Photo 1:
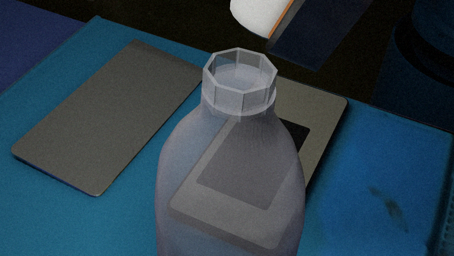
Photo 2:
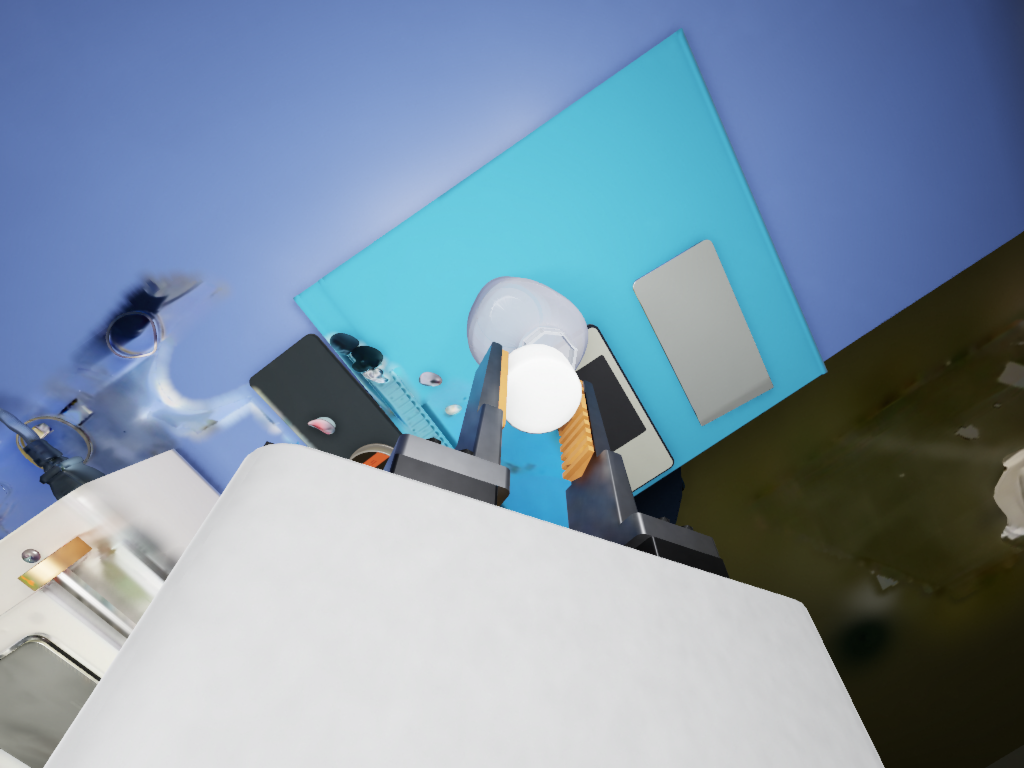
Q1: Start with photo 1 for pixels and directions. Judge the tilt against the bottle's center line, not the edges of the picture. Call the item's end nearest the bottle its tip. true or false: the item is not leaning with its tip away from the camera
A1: true
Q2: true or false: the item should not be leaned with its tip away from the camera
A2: false
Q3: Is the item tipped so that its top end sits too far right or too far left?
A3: right
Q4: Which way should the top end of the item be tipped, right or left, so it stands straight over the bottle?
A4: It should be tipped left.
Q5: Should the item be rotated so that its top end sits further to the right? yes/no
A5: no
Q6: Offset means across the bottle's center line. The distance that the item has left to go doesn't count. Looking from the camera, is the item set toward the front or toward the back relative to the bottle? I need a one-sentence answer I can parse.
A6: It is set toward the front.
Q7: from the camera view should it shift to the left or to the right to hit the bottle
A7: to the left
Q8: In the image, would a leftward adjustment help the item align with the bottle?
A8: Yes
